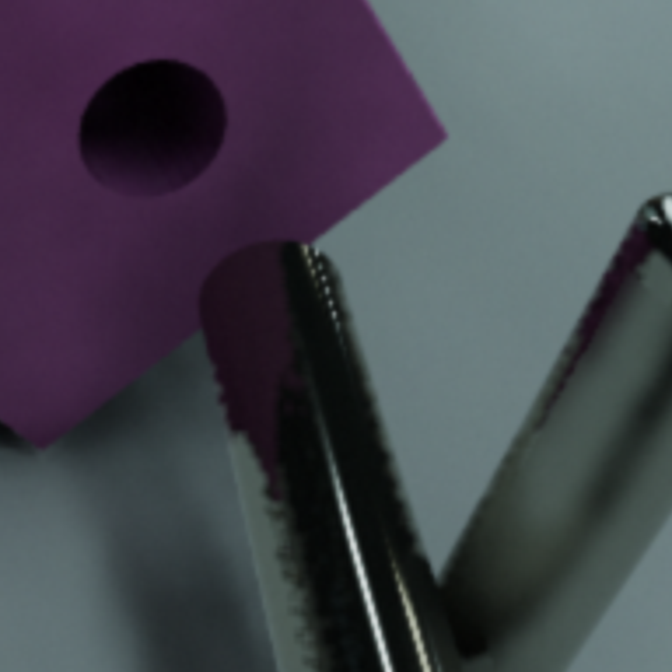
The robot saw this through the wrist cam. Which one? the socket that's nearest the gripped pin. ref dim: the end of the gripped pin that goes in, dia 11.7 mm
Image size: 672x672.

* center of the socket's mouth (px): (154, 131)
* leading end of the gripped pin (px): (269, 290)
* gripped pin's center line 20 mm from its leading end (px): (318, 474)
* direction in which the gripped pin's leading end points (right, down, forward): [-0.25, -0.79, 0.56]
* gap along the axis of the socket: 14.0 mm
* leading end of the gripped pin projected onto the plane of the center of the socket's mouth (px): (205, 190)
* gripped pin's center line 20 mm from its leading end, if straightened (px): (374, 457)
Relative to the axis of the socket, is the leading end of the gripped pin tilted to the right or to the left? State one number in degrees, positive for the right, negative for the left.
12
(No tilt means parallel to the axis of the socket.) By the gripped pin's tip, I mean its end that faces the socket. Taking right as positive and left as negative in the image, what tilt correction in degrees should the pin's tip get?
-12°
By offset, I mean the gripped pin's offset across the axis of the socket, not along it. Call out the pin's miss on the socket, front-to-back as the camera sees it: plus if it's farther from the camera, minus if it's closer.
+7.7 mm
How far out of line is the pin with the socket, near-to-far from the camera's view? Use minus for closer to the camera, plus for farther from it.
+7.7 mm
